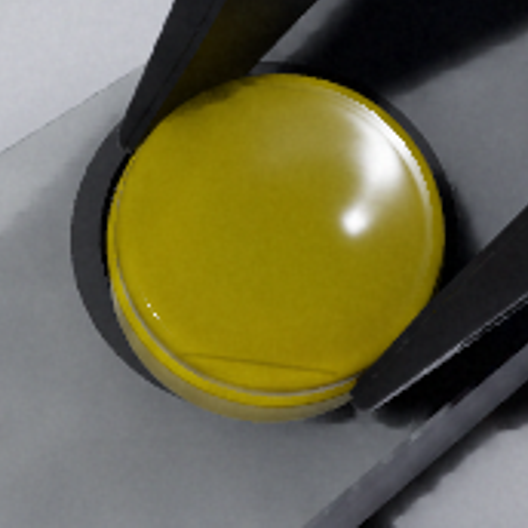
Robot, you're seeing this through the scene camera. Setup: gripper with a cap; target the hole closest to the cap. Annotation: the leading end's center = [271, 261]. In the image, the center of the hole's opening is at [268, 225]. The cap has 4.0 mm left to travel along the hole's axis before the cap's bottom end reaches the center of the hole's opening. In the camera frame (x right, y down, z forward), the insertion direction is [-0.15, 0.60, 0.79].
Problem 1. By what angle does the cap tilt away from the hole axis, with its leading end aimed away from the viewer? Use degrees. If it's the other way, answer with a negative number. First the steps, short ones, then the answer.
Leading end at [271, 261]
10 mm back along its center line: [279, 236]
If it were straight, that would be at [274, 226]
The difference has a component of 9.2 px toward the viewer
At about 7.63 px/mm, that's 9.2 / 7.63 = 1.2 mm
Its rear end leans asin(1.2 / 10) = 7° that way, so its leading end points away from the viewer
Answer: 7
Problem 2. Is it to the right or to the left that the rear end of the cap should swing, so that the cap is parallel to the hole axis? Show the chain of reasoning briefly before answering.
Leading end at [271, 261]
10 mm back along its center line: [279, 236]
If it were straight, that would be at [274, 226]
The difference has a component of 5.8 px to the right
At about 8.33 px/mm, that's 5.8 / 8.33 = 0.7 mm
Its rear end leans asin(0.7 / 10) = 4° that way, so its leading end points to the left
Answer: left
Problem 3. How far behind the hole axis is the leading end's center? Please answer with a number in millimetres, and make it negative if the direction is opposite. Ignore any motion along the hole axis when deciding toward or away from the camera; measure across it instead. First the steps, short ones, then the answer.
Leading end at [271, 261], hole at [268, 225]
Gap along the axis ≈ 4.0 mm
Pushed straight in, it lands at [269, 274]
Its miss has a component of 48.7 px toward the viewer
Scale that way ≈ 7.19 px/mm
Offset = 48.7 / 7.19 = 6.8 mm
Answer: -6.8
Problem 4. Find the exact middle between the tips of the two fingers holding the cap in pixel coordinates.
[248, 280]
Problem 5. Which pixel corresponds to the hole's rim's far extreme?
[282, 84]
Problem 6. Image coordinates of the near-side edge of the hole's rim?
[251, 385]
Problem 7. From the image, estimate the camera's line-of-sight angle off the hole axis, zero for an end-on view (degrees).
26
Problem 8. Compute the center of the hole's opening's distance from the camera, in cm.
21.3 cm
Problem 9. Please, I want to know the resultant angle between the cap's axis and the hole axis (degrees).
8
